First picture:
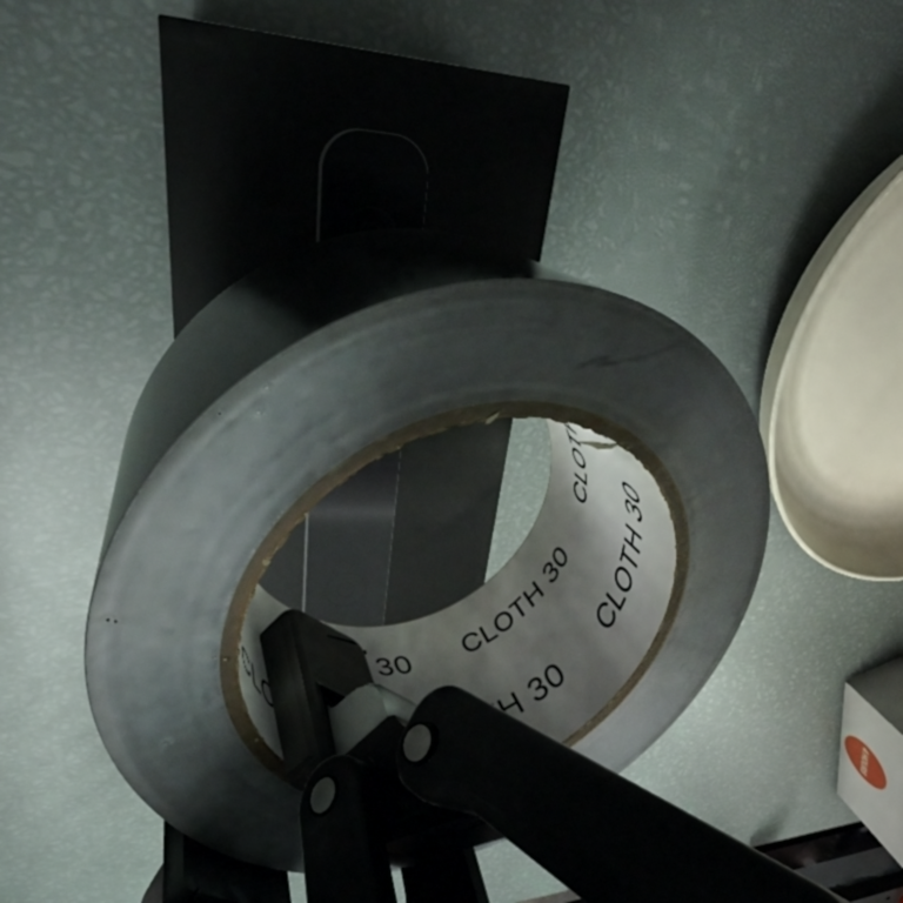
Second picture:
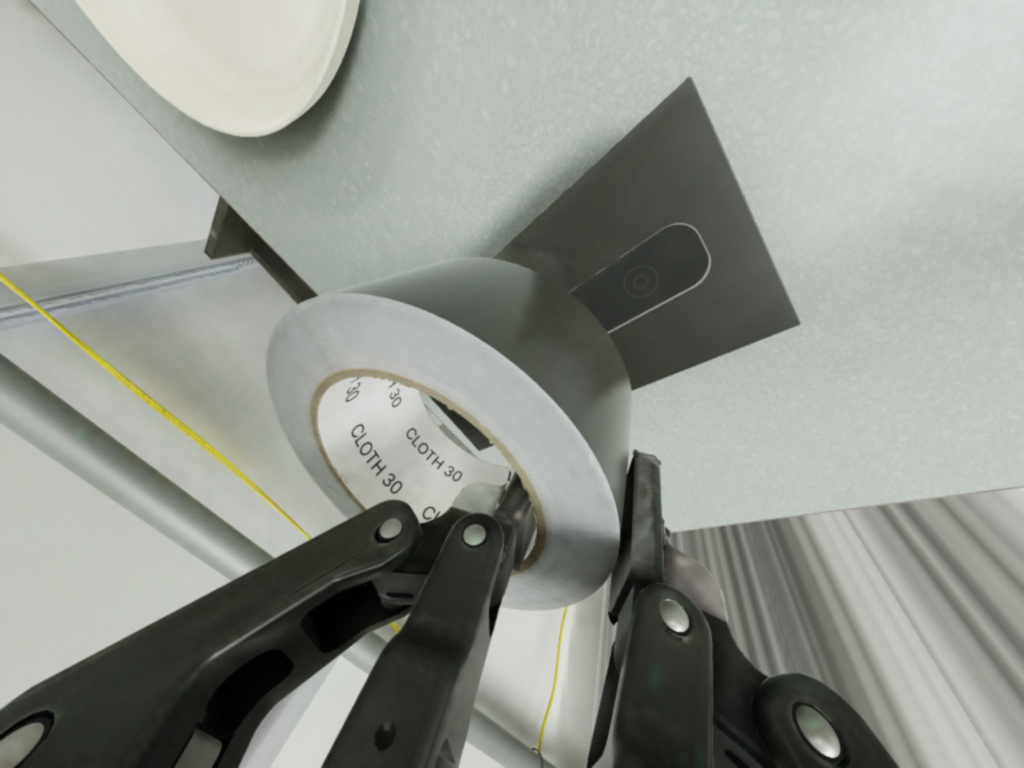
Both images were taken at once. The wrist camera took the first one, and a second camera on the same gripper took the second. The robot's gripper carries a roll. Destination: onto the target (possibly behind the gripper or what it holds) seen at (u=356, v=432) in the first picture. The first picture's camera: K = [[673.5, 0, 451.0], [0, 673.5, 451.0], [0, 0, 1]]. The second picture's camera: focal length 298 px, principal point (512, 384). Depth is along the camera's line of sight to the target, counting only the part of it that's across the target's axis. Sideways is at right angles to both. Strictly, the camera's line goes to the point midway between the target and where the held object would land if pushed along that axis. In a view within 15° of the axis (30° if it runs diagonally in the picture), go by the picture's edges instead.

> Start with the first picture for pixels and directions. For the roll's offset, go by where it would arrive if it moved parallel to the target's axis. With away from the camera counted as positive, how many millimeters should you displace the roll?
7.4 mm

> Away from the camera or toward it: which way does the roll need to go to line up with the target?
away

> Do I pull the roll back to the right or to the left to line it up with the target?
left

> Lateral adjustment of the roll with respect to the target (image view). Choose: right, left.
Left

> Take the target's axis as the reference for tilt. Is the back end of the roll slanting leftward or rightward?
It slants rightward.
